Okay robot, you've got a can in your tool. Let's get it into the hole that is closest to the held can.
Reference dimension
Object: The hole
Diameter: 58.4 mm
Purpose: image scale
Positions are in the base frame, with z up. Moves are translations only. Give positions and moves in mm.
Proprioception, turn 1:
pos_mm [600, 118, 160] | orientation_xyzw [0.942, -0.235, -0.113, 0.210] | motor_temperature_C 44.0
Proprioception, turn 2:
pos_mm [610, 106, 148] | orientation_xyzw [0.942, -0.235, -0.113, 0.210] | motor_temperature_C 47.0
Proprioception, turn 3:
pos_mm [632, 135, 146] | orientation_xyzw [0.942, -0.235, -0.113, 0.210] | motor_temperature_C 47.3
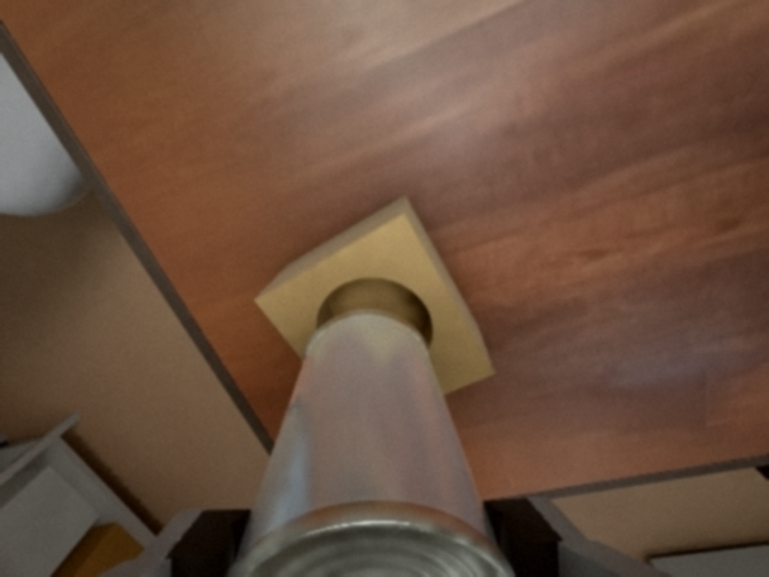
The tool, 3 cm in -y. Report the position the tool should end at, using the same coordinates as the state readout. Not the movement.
[632, 105, 146]

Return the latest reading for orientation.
[0.942, -0.235, -0.113, 0.210]
